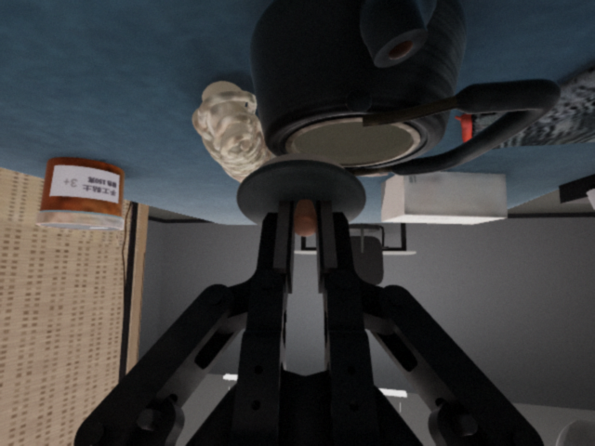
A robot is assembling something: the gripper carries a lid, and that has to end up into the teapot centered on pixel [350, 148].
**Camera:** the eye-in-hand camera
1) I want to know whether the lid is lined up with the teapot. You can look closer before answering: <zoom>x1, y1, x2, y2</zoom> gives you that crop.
<zoom>140, 0, 510, 370</zoom>
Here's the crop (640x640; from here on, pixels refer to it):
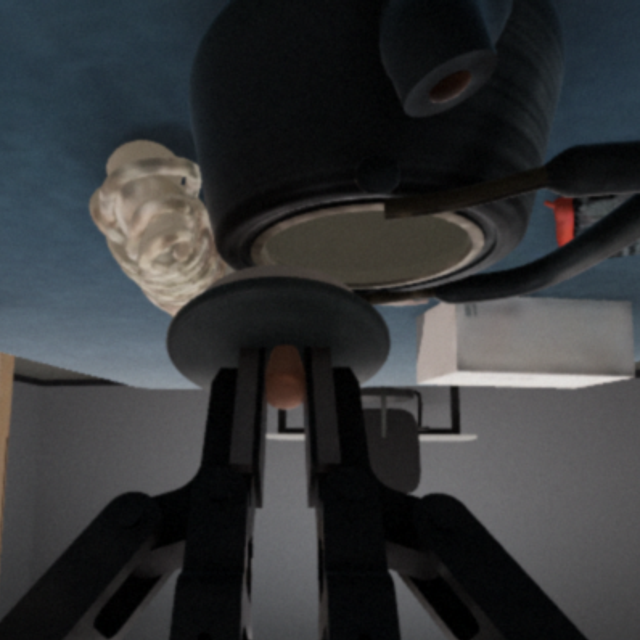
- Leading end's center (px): (278, 319)
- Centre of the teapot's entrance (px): (363, 256)
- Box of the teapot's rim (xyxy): [262, 212, 469, 287]
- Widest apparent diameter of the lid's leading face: 168 px
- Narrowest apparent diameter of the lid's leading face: 98 px
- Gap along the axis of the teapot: 13.5 mm
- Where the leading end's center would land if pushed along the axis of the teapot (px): (278, 274)
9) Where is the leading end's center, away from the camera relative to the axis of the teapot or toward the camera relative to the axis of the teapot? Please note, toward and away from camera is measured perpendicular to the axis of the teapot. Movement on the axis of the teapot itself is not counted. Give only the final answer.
Away
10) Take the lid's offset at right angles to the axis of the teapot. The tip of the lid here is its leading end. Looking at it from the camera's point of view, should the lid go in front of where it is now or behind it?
front
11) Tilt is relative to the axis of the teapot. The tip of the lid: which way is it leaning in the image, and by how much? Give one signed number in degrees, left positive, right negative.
2°
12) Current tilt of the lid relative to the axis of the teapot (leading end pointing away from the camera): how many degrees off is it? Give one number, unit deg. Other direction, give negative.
21
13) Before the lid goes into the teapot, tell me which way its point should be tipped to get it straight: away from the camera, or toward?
Toward
